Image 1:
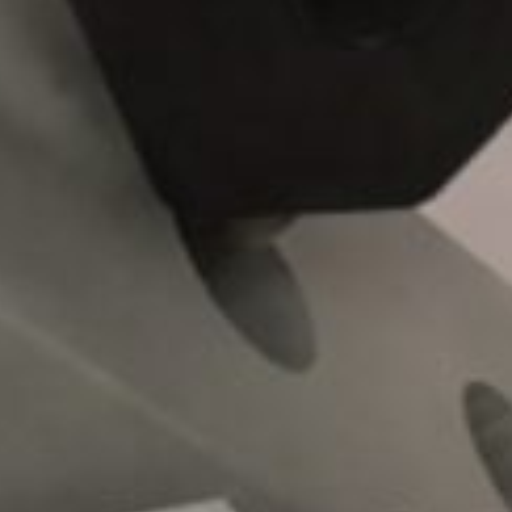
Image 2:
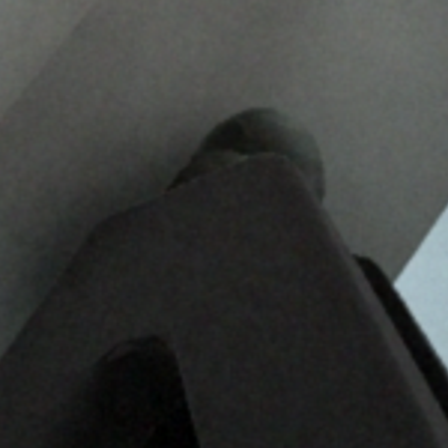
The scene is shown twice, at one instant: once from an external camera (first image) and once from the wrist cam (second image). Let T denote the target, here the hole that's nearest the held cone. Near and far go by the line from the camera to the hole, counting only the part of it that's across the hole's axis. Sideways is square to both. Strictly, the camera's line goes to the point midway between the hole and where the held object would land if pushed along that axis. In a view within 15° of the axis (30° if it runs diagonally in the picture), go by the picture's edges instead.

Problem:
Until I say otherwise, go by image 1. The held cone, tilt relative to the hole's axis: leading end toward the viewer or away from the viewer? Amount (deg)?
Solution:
Away, 8 degrees
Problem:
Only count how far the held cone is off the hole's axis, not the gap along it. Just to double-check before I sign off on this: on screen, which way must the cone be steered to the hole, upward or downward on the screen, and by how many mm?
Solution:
Downward, 4.3 mm
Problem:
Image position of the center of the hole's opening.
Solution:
(244, 269)
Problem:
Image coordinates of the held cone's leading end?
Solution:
(217, 189)
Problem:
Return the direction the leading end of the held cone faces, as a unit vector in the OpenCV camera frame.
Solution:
[-0.69, 0.54, 0.47]
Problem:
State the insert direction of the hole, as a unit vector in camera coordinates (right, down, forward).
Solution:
[-0.81, 0.48, 0.34]
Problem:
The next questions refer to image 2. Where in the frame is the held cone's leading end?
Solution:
(211, 203)
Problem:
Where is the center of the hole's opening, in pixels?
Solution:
(253, 198)
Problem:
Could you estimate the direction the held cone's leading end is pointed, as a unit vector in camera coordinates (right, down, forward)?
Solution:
[-0.42, -0.26, 0.87]
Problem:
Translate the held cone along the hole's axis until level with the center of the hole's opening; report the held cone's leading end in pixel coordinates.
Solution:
(202, 199)
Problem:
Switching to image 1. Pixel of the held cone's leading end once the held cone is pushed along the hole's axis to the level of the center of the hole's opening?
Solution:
(201, 200)
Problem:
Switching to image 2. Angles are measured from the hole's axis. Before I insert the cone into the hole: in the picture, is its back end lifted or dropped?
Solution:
Dropped
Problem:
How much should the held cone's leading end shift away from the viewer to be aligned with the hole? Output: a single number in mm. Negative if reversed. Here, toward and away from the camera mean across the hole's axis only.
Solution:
4.1
